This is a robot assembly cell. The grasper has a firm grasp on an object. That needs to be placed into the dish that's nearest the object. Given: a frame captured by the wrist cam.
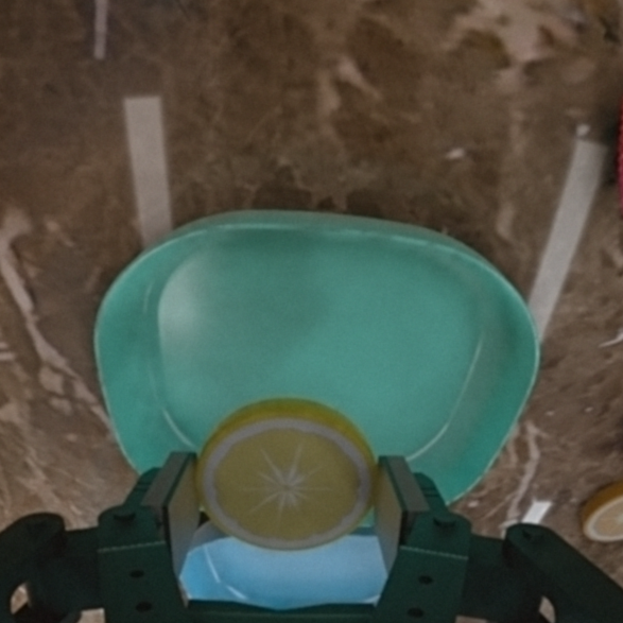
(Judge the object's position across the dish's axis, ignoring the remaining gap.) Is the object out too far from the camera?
Yes
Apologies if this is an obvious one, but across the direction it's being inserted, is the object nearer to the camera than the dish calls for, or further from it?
further
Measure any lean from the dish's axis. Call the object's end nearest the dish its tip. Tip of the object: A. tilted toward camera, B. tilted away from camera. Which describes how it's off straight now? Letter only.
B
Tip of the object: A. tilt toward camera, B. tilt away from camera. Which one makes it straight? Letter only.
A
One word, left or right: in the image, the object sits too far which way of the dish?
left
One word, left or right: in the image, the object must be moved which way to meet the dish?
right
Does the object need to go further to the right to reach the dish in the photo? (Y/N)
Y
